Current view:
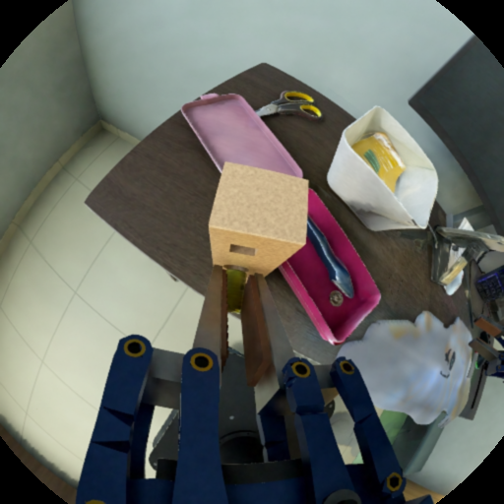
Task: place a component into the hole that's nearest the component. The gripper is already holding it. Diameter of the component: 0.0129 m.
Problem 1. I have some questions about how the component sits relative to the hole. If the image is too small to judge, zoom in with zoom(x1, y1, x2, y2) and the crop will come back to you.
zoom(180, 230, 280, 330)
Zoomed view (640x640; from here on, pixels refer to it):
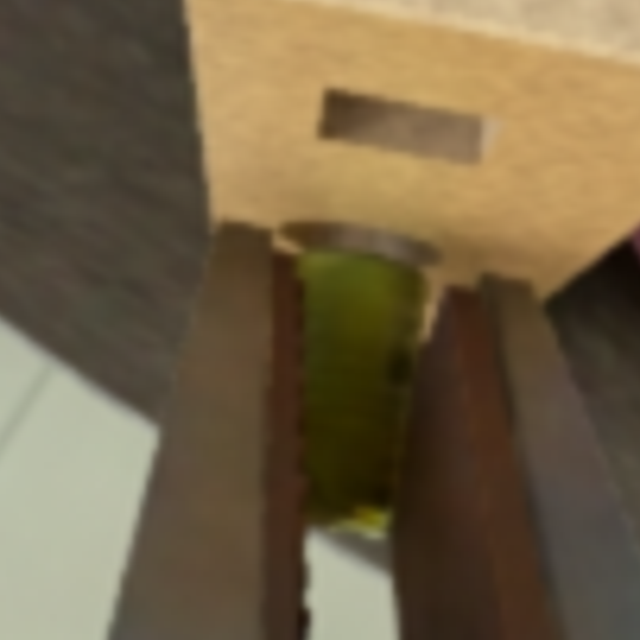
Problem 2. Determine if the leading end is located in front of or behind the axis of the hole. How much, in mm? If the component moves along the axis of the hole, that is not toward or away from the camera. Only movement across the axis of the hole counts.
Hard to tell from this view: somewhere between 5 mm in front and 7 mm behind. I'd look again from closer, or from another side.
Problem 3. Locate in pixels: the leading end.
(359, 264)
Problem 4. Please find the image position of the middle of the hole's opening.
(361, 244)
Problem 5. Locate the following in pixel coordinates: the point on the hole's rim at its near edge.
(364, 225)
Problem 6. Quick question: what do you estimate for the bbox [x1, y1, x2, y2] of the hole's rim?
[276, 220, 446, 266]
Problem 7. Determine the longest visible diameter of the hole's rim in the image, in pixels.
173
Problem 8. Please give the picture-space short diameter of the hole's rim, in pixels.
36
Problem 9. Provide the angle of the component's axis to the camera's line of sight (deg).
78.1
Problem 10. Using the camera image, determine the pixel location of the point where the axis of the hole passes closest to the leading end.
(357, 268)
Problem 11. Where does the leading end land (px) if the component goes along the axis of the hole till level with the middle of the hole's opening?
(363, 240)
